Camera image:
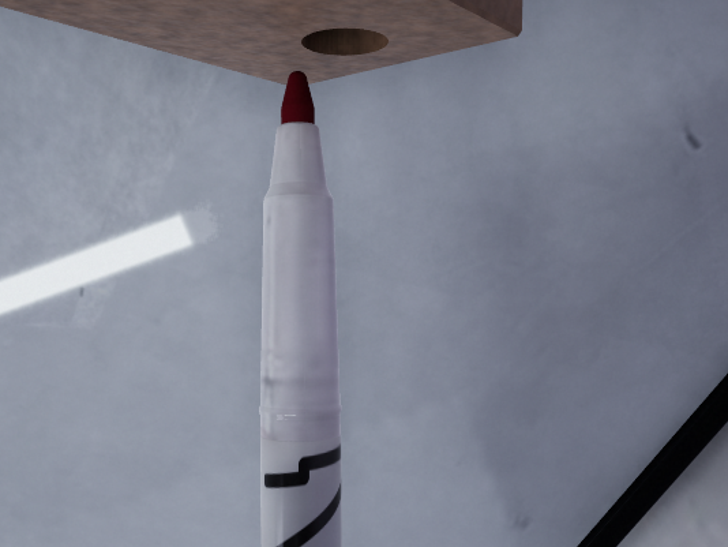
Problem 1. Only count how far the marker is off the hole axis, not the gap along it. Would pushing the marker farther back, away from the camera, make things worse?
Yes

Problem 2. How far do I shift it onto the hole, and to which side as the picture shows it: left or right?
5 mm to the right

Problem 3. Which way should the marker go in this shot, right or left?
It should go right.

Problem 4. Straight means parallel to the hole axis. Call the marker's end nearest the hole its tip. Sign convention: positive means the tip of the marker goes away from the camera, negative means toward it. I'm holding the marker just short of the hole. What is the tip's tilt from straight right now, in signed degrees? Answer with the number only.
4

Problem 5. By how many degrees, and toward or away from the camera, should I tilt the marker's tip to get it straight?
4 degrees, toward the camera.

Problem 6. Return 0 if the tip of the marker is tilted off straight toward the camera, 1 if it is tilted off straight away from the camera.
1
